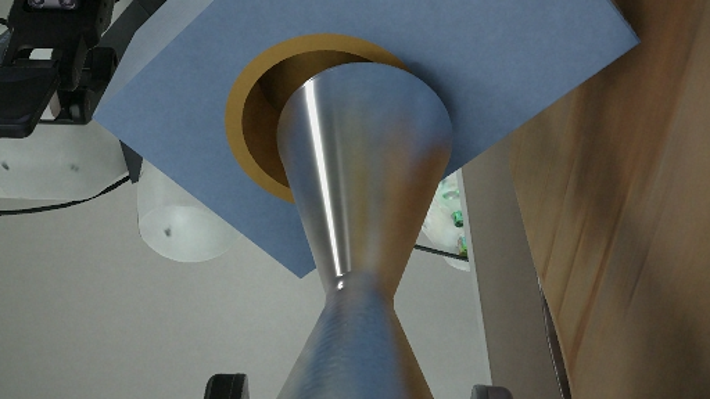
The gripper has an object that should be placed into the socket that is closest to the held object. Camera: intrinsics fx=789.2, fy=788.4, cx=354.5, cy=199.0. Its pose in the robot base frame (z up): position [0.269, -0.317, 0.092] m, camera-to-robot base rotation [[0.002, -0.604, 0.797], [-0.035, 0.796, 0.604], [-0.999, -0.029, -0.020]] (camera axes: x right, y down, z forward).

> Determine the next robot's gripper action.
Shift the object 10 mm left and 3 mm to the far side. Then guide it straight in.
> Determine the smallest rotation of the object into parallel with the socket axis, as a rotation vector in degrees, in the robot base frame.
[0, -1, -1]
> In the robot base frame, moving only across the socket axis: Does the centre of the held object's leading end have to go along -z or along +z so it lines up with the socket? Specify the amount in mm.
10 mm +z
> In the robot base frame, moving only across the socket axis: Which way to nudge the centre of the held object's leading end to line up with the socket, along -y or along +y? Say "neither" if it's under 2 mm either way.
+y
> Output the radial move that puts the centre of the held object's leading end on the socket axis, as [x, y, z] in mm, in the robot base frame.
[0.0, 2.8, 10.3]
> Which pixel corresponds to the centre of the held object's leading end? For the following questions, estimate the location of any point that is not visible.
(364,141)
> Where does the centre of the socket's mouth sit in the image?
(327,128)
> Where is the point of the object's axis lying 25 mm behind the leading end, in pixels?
(362,194)
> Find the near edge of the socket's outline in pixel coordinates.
(328,50)
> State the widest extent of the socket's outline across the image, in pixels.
172
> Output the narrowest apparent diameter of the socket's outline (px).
146
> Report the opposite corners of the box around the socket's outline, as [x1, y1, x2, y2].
[241, 50, 413, 196]
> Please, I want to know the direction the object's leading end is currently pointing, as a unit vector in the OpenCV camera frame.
[0.03, -0.59, 0.81]
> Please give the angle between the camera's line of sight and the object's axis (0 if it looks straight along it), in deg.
32
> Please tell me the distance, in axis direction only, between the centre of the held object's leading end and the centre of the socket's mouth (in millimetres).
11
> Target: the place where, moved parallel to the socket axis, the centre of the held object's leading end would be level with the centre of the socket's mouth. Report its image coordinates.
(364,121)
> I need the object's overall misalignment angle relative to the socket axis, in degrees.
2
